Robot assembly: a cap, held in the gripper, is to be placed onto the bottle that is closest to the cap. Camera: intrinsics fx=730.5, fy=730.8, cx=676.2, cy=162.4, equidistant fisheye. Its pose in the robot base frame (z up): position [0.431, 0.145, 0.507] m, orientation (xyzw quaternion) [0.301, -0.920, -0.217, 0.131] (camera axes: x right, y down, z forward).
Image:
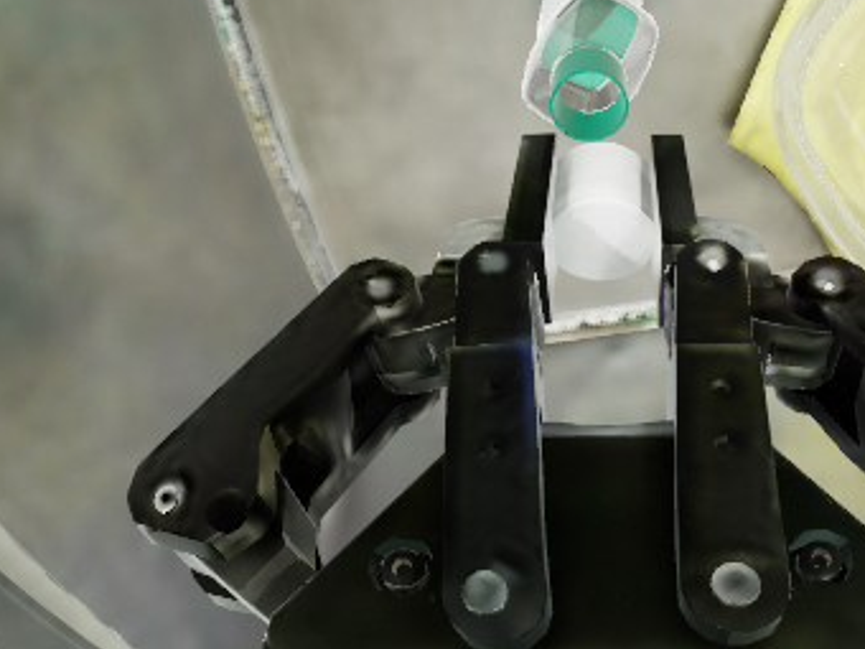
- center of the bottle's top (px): (589, 106)
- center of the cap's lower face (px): (600, 184)
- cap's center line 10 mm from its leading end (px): (601, 214)
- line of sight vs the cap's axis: 39°
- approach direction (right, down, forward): [-0.11, -0.48, 0.87]
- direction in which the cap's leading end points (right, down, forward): [-0.10, -0.60, 0.79]
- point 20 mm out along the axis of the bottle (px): (589, 142)
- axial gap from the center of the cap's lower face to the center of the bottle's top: 31.1 mm
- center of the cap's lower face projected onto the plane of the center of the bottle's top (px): (598, 123)

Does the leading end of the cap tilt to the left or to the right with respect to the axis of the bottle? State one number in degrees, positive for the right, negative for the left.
0

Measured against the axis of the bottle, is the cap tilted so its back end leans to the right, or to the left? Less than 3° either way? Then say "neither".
neither

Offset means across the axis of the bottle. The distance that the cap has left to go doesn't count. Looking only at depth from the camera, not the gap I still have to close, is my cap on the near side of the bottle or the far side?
It's on the far side.

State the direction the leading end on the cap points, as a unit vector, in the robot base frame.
[0.08, -0.12, -0.99]

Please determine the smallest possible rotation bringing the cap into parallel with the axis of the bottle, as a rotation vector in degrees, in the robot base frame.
[7, 5, 0]

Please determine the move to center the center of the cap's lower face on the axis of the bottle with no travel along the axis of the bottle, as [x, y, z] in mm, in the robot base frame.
[4.6, -2.5, 0.0]

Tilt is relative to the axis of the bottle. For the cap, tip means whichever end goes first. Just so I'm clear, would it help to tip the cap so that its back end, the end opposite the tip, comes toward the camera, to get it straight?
Yes

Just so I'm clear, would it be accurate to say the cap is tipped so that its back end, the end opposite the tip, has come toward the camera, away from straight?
No

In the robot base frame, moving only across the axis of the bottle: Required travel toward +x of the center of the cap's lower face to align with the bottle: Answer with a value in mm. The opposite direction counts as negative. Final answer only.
4.6

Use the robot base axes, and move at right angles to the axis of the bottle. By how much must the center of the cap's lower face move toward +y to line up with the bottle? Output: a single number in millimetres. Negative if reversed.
-2.5
